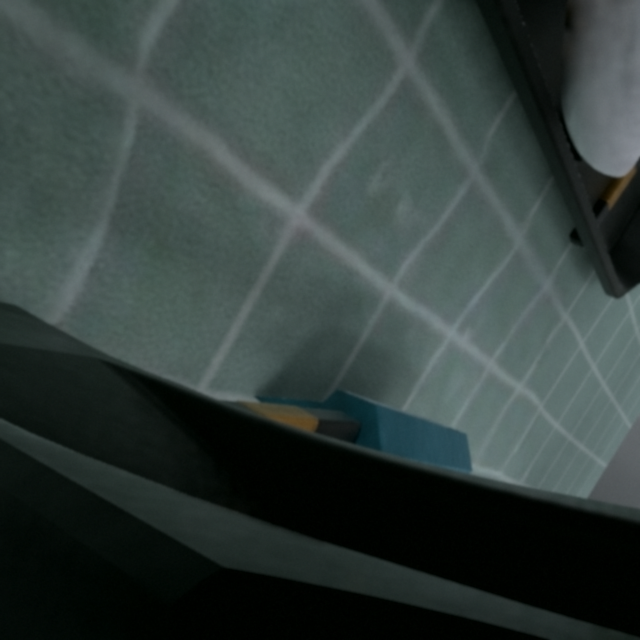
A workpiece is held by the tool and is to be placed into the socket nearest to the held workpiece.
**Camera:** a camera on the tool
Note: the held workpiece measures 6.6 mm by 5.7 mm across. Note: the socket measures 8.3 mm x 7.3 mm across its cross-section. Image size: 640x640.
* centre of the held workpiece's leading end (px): (345, 431)
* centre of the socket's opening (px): (341, 435)
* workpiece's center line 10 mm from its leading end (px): (321, 430)
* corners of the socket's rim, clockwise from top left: (334, 410), (363, 422), (348, 461), (319, 447)
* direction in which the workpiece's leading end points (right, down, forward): [0.48, 0.16, 0.86]
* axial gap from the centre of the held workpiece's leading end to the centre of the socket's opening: 3.4 mm
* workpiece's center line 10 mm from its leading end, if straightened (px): (320, 425)
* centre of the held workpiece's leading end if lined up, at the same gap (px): (333, 433)
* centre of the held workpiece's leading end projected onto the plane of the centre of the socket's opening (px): (353, 433)
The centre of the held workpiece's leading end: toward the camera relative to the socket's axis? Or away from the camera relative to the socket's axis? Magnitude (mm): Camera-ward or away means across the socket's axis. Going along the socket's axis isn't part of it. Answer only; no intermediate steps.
toward, 2.5 mm
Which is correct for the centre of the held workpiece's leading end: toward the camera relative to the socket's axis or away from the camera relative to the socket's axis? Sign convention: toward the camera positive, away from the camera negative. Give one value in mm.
2.5
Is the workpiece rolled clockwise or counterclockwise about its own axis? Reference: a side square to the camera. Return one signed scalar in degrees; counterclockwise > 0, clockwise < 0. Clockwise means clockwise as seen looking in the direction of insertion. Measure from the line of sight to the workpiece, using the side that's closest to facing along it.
-25
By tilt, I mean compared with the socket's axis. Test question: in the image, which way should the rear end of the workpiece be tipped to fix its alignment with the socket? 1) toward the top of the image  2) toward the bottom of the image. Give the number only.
1
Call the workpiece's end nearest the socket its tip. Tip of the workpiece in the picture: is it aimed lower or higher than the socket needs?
higher
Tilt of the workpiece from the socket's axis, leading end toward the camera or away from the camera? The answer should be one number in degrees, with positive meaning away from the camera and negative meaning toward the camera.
2
